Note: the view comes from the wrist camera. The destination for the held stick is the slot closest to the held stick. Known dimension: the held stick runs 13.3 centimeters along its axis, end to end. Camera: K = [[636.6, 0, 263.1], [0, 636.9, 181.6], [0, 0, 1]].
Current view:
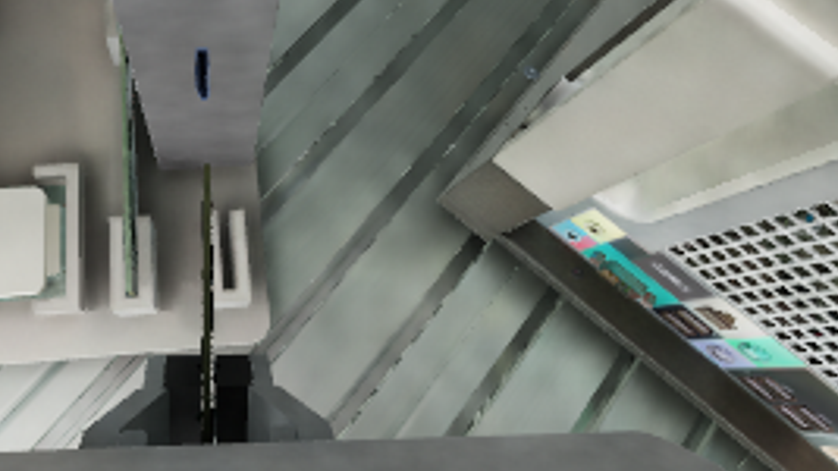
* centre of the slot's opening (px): (202, 76)
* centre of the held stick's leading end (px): (208, 180)
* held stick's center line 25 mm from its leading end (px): (207, 269)
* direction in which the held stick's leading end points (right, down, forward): [-0.02, -0.96, 0.28]
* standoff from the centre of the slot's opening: 0.033 m
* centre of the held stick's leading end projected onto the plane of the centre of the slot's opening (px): (200, 74)
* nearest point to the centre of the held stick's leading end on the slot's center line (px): (209, 182)
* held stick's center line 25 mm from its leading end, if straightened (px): (214, 269)
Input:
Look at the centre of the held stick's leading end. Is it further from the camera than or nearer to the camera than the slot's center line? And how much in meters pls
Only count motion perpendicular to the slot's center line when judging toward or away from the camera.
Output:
0.002 m nearer
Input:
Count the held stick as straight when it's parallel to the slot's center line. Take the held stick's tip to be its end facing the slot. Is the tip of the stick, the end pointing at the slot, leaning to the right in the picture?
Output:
Yes
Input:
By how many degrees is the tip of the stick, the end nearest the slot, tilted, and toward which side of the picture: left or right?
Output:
4.0° to the right
